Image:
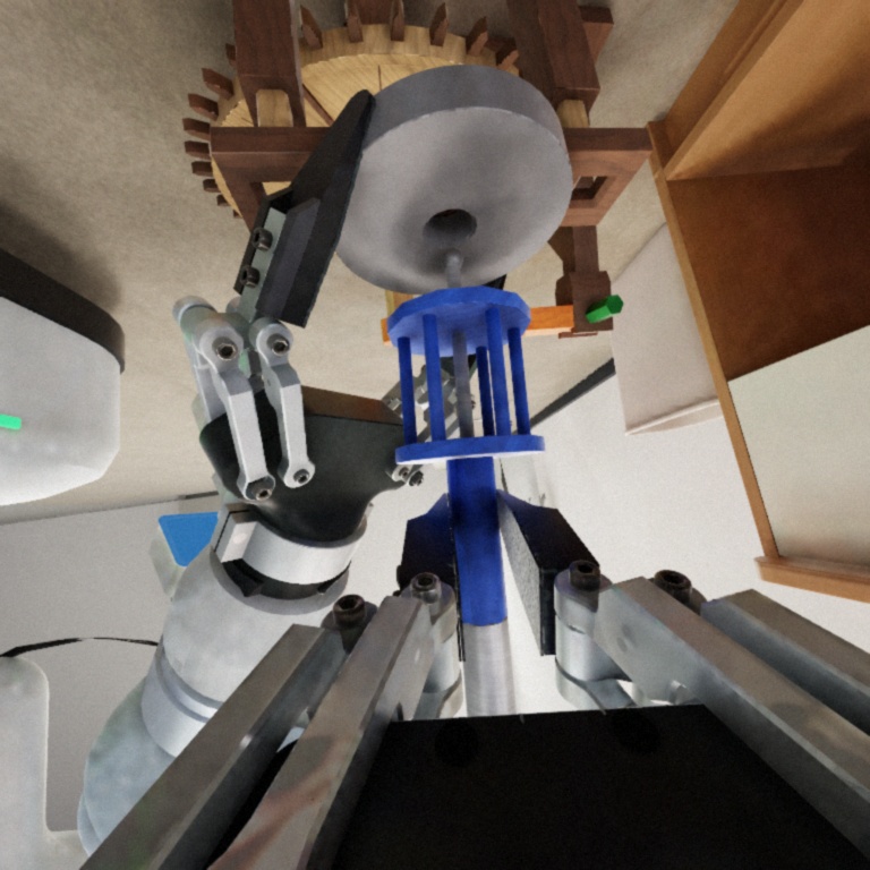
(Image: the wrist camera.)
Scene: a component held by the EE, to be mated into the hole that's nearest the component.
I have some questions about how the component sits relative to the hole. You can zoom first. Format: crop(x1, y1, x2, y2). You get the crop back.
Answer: crop(370, 180, 520, 330)
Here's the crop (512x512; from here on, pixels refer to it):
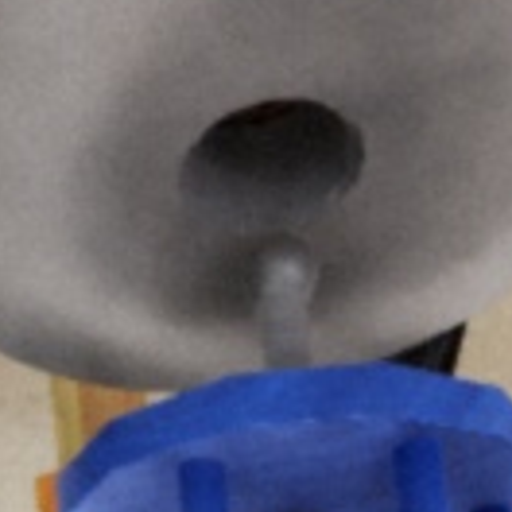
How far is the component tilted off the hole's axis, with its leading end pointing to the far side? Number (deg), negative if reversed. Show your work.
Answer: Leading end at [276, 238]
20 mm back along its center line: [291, 417]
If it were straight, that would be at [304, 409]
The difference has a component of 6.0 px to the far side
At about 4.91 px/mm, that's 6.0 / 4.91 = 1.2 mm
Its rear end leans asin(1.2 / 20) = 3° that way, so its leading end points to the near side
Answer: -3
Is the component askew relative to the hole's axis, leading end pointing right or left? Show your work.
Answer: Leading end at [276, 238]
20 mm back along its center line: [291, 417]
If it were straight, that would be at [304, 409]
The difference has a component of 14.6 px left
At about 9.7 px/mm, that's 14.6 / 9.7 = 1.5 mm
Its rear end leans asin(1.5 / 20) = 4° that way, so its leading end points right
Answer: Right
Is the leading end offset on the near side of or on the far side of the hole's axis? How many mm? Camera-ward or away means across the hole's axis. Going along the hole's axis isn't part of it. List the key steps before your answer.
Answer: Leading end at [276, 238], hole at [271, 170]
Gap along the axis ≈ 0.7 mm
Pushed straight in, it lands at [275, 232]
Its miss has a component of 60.5 px to the far side
Scale that way ≈ 6.54 px/mm
Offset = 60.5 / 6.54 = 9.3 mm
Answer: 9.3 mm to the far side
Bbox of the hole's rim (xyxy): [185, 103, 359, 229]
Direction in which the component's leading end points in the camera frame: [-0.08, -0.99, 0.11]
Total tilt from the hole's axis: 6°
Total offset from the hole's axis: 9.3 mm
